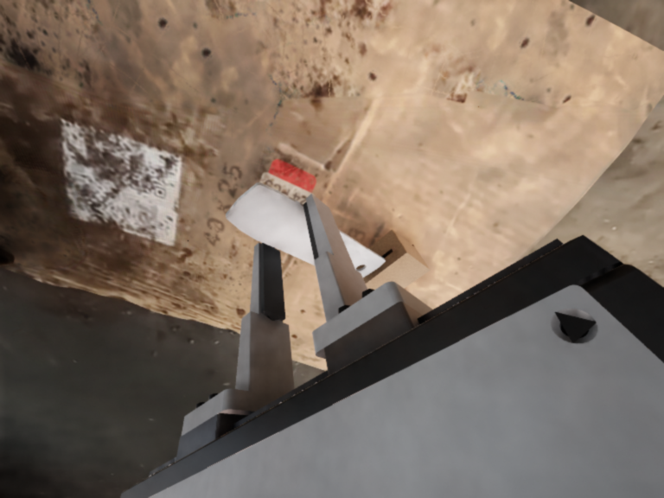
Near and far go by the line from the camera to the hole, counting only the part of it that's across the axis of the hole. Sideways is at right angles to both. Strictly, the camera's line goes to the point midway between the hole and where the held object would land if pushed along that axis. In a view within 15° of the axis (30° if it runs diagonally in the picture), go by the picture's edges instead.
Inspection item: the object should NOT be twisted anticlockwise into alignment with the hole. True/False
False

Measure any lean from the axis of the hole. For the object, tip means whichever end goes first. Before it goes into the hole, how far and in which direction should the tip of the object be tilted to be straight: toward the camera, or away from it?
7° toward the camera

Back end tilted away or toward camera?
toward

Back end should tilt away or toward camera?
away

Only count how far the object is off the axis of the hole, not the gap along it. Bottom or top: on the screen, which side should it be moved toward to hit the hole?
top
